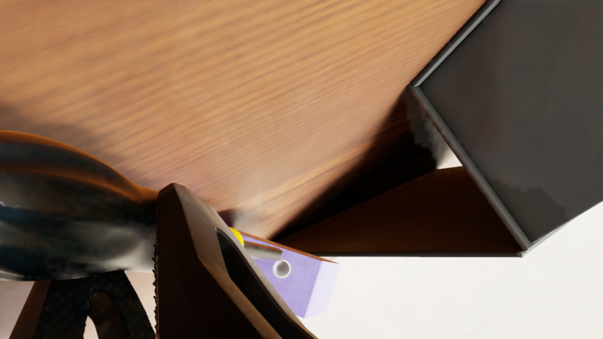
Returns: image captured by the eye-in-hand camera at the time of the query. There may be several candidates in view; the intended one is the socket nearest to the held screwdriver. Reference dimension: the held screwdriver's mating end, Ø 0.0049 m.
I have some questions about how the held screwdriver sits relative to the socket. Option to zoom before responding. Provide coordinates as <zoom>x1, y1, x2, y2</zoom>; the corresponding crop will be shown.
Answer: <zoom>250, 220, 350, 320</zoom>
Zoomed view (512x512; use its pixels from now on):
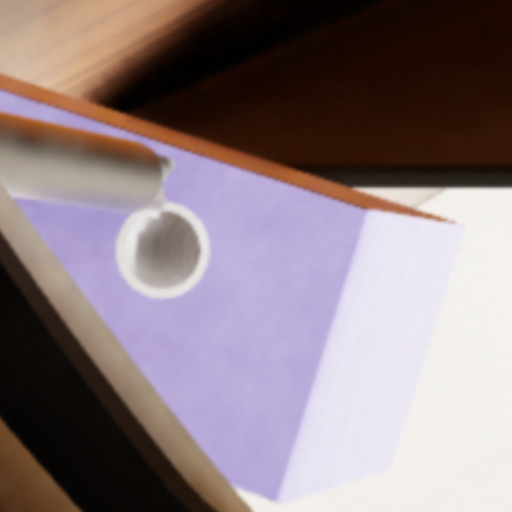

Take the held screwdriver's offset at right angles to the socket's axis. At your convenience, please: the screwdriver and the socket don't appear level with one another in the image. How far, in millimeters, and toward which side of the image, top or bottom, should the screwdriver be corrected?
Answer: Toward the bottom, 4 mm

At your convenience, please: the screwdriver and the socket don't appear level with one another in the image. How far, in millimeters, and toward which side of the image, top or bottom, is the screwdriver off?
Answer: Toward the top, 4 mm

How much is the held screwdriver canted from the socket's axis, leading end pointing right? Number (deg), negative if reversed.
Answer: 5

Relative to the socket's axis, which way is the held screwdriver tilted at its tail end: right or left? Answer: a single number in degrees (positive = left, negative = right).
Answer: 5
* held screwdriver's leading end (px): (156, 182)
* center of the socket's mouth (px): (162, 250)
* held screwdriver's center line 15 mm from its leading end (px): (83, 168)
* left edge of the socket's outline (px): (124, 250)
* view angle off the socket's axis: 14°

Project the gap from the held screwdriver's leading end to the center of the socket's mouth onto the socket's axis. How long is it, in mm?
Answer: Can't tell exactly from nearly end-on: roughly 11 to 35 mm. A side view would help.
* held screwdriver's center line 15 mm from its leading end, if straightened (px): (101, 173)
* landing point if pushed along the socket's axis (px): (222, 192)
